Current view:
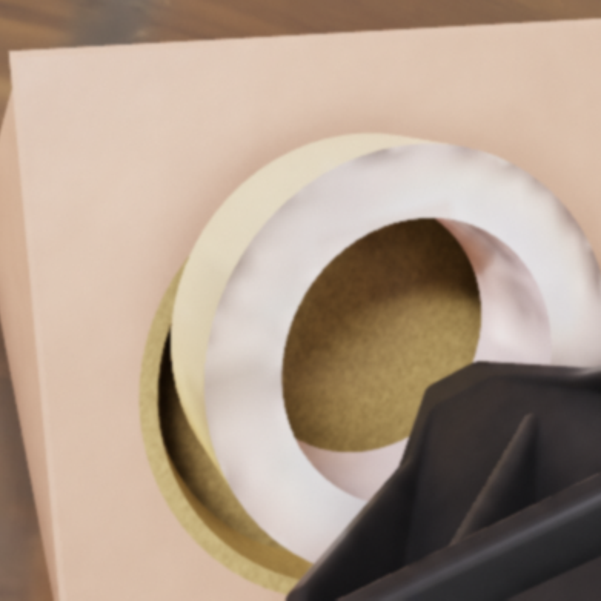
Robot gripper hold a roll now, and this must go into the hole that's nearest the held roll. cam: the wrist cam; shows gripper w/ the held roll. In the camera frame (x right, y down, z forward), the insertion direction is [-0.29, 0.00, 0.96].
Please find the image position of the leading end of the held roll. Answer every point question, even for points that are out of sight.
(365, 326)
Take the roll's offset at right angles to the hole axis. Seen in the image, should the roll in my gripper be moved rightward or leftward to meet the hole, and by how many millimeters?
Rightward, 0.6 mm
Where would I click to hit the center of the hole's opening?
(360, 384)
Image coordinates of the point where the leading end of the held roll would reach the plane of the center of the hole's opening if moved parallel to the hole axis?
(357, 321)
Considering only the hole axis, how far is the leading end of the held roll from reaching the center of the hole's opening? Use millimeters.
6.8 mm
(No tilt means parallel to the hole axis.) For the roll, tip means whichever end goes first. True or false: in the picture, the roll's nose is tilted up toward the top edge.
True
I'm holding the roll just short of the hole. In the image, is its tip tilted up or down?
Up
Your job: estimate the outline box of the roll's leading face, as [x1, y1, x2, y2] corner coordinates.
[172, 134, 534, 515]
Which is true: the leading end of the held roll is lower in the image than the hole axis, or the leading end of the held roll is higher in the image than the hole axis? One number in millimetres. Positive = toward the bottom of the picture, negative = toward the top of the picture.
-11.9
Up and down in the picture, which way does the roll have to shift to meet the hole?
Down
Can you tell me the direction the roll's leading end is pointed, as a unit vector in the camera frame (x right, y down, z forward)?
[-0.40, -0.08, 0.91]
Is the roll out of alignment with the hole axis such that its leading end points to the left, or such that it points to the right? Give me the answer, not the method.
Left
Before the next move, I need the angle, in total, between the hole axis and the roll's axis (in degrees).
8
